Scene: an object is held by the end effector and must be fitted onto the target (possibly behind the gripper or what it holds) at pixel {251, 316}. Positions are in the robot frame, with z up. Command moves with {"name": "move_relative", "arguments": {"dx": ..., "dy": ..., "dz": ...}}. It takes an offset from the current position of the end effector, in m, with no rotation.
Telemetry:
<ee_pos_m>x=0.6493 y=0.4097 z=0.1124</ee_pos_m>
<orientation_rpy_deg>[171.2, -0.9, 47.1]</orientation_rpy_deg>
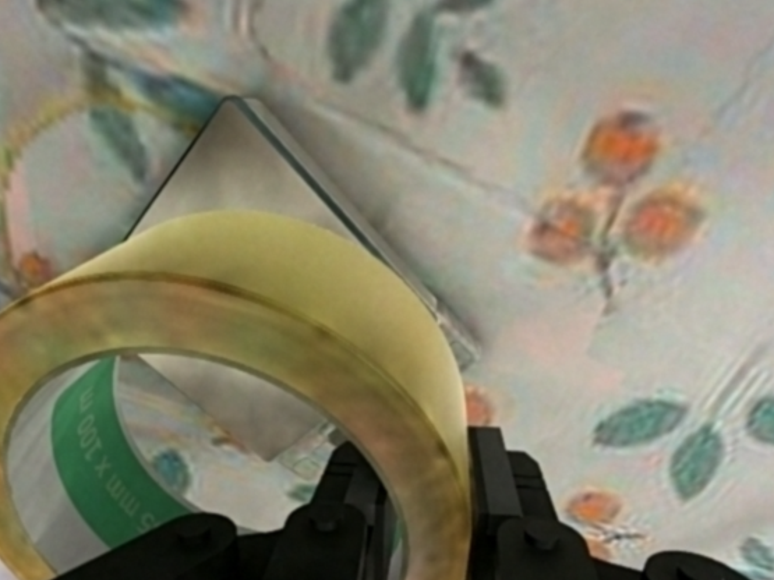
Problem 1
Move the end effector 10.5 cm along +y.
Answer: {"name": "move_relative", "arguments": {"dx": 0.0000, "dy": 0.1050, "dz": 0.0000}}
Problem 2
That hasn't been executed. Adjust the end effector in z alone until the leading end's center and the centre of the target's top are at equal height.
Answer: {"name": "move_relative", "arguments": {"dx": 0.0000, "dy": 0.0000, "dz": -0.0729}}
